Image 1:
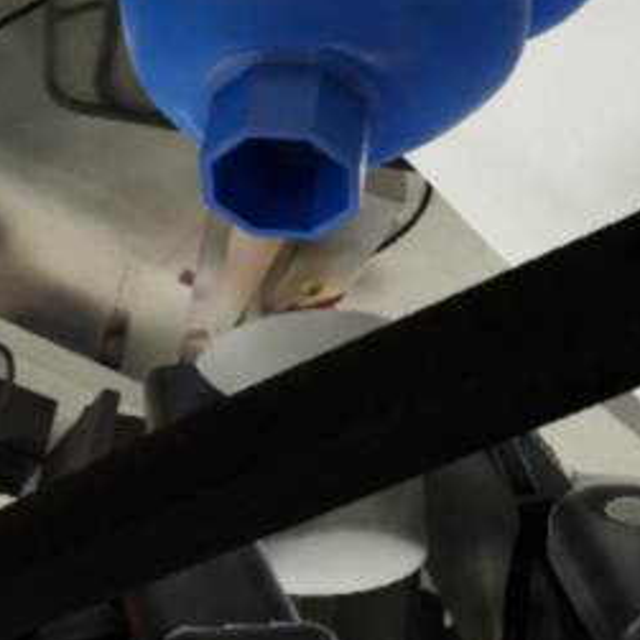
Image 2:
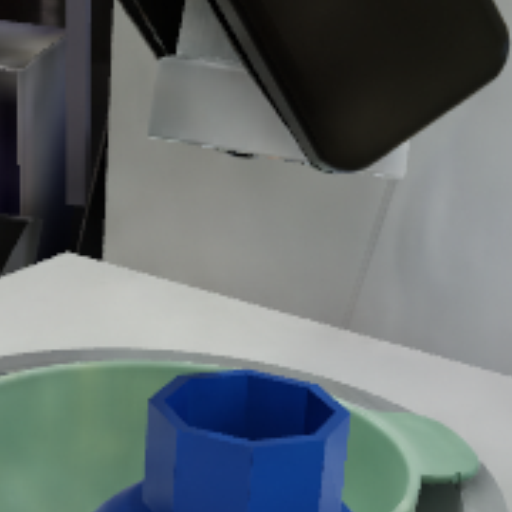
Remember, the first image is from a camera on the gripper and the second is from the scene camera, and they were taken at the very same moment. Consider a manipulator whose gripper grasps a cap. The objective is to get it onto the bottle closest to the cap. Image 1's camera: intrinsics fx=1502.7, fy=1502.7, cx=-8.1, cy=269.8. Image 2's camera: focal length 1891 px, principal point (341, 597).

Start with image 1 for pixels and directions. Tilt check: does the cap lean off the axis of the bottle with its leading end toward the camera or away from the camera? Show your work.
If it were straight, the cap would be seen about 54° from end-on
It's seen about 63° from end-on
Its back end leans 63 - 54 = 9° away from the camera, so its leading end points toward the camera
So: toward

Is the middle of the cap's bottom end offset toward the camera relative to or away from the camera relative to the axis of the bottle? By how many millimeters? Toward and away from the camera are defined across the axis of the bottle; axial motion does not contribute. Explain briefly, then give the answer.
Image 1: leading end at (308, 361), bottle at (279, 186)
Image 2: leading end at (275, 160), bottle at (250, 405)
Let g be the gap along the axis, d the offset away from image 1's camera, and s the offset to the right in image 1
s ≈ 6.2 mm
In image 1 it looks 18.5 mm out along the axis: 0.73 g + 0.68 d - 0.02 s = 18.5
In image 2 it looks 0.6 mm across the axis (right is positive): 0.95 d - 0.32 s = 0.6
Solving: g = 23.0 mm, d = 2.7 mm
So: 2.7 mm away

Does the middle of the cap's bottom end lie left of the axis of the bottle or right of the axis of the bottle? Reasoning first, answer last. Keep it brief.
Leading end at (308, 361), bottle at (279, 186)
Gap along the axis ≈ 22.9 mm
Pushed straight on, it lands at (330, 208)
Its miss has a component of 53.2 px right
Scale that way ≈ 8.58 px/mm
Offset = 53.2 / 8.58 = 6.2 mm
So: right

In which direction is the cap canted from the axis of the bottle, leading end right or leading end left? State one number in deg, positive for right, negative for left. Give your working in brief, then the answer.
Leading end at (308, 361)
20 mm back along its center line: (331, 533)
If it were straight, that would be at (287, 518)
The difference has a component of 47.1 px right
At about 10.01 px/mm, that's 47.1 / 10.01 = 4.7 mm
Its back end leans asin(4.7 / 20) = 14° that way, so its leading end points left
So: -14
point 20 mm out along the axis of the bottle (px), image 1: (257, 317)
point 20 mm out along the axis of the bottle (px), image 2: (265, 209)
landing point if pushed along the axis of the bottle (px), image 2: (258, 381)
